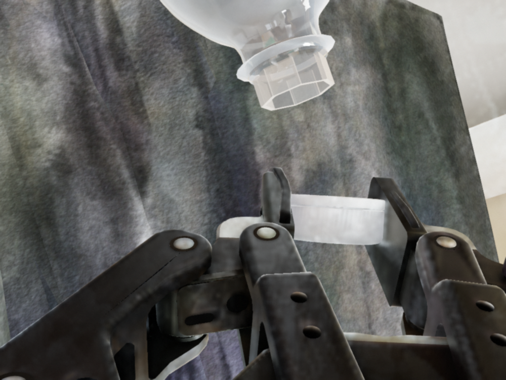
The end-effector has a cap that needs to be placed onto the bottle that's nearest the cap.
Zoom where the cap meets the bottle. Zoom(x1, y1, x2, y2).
zoom(160, 0, 470, 310)
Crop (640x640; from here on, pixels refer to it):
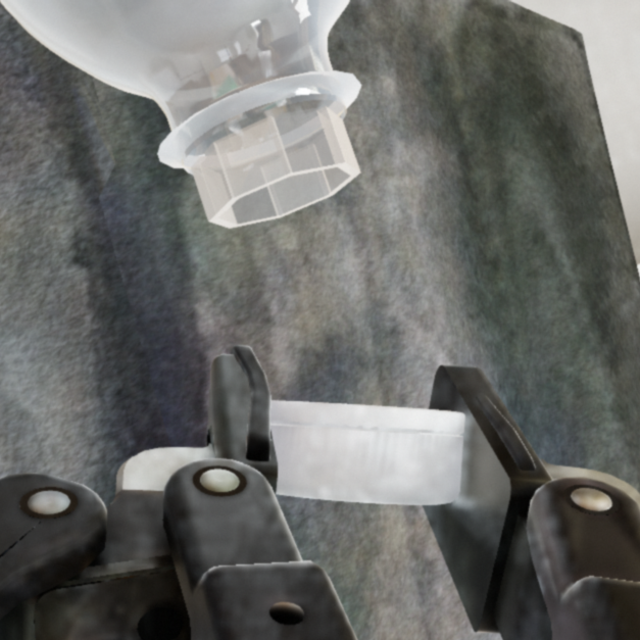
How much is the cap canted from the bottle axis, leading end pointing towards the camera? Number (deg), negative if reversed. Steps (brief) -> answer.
If it were straight, the cap would be seen about 87° from end-on
It's seen about 89° from end-on
Its rear end leans 89 - 87 = 2° away from the camera, so its leading end points towards the camera
So: 2
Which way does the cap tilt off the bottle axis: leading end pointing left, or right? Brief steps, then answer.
Leading end at (357, 406)
10 mm back along its center line: (353, 479)
If it were straight, that would be at (381, 476)
The difference has a component of 27.8 px left
At about 7.4 px/mm, that's 27.8 / 7.4 = 3.8 mm
Its rear end leans asin(3.8 / 10) = 22° that way, so its leading end points right
So: right
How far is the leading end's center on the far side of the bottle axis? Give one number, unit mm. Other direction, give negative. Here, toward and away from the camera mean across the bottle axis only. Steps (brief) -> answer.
Leading end at (357, 406), bottle at (285, 197)
Gap along the axis ≈ 32.9 mm
Pushed straight on, it lands at (281, 184)
Its miss has a component of 13.1 px towards the camera
Scale that way ≈ 1.75 px/mm
Offset = 13.1 / 1.75 = 7.5 mm
So: -7.5
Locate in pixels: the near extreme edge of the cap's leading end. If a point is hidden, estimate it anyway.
(355, 404)
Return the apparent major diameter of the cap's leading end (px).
212 px
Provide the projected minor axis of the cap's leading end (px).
4 px
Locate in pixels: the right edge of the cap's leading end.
(464, 413)
